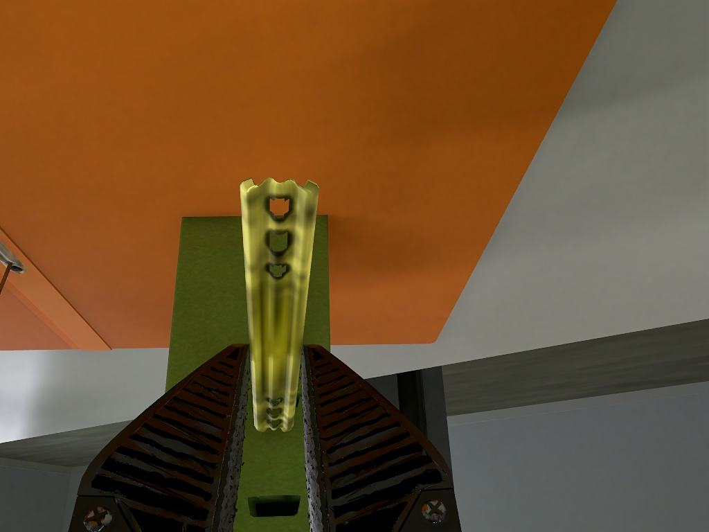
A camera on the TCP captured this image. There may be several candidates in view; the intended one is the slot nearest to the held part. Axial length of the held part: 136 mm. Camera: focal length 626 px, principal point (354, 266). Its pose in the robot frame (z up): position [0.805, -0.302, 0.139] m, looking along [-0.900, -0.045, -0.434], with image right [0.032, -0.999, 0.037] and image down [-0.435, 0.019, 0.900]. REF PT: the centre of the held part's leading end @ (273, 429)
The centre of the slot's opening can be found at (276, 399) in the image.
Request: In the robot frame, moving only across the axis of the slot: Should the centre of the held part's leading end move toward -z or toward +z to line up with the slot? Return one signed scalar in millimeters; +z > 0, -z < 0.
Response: -13
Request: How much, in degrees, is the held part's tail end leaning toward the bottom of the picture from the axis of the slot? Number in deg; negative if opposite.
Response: -6
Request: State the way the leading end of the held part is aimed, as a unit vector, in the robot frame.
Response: [-0.99, 0.09, 0.10]
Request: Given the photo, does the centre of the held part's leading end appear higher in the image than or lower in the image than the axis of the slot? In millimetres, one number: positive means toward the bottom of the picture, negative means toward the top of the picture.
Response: +13
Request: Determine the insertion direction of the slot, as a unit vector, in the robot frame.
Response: [-1.00, 0.00, 0.00]
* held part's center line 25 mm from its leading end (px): (274, 405)
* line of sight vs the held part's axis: 17°
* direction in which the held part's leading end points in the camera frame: [-0.12, 0.53, 0.84]
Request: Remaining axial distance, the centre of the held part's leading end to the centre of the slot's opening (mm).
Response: Hard to tell when looking along the axis: roughly 0 to 18 mm. A side view would settle it.
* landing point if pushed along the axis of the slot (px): (275, 434)
